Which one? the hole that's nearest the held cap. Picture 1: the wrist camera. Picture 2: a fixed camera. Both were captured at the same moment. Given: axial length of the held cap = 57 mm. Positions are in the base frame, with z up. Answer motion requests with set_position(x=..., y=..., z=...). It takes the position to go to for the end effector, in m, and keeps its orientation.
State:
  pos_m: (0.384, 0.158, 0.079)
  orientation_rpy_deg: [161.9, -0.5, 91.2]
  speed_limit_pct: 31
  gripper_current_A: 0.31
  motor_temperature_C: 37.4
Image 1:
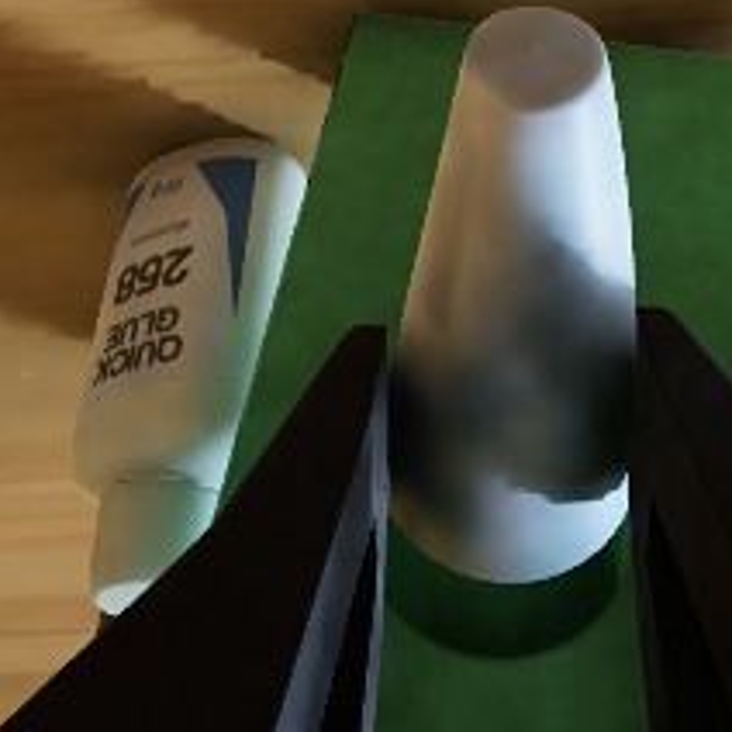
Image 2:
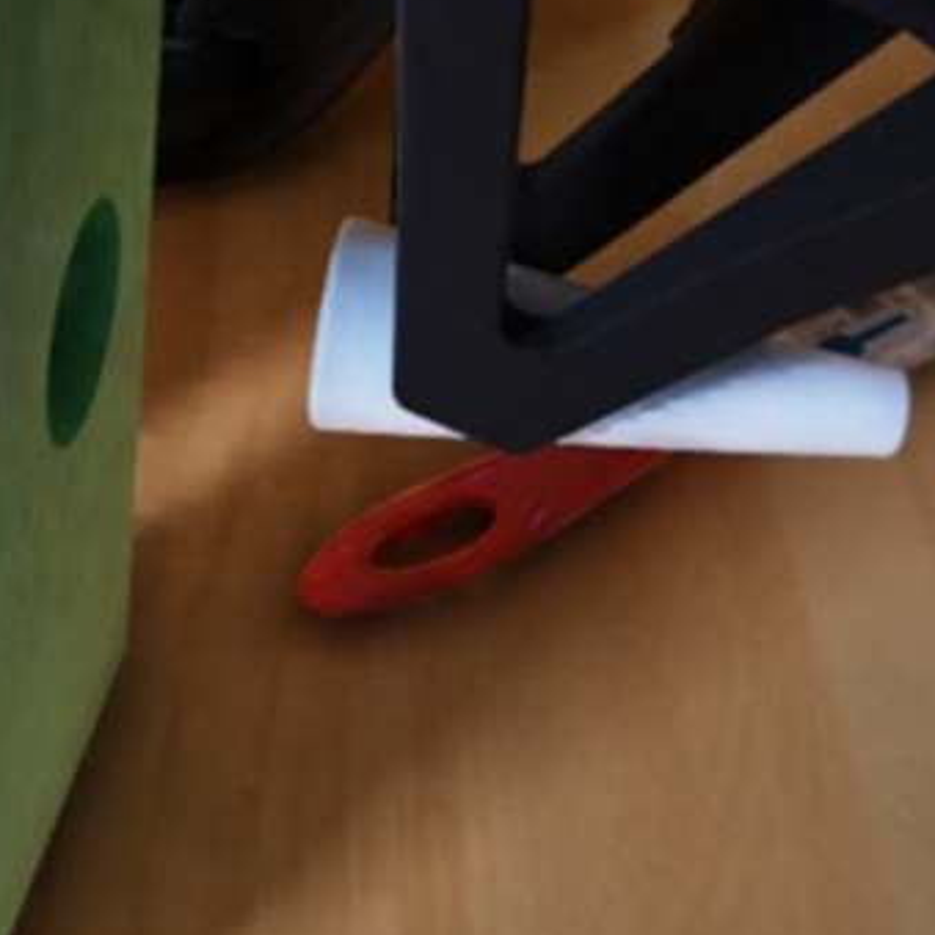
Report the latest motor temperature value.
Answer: 37.4 C

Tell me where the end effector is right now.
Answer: (0.384, 0.158, 0.079)
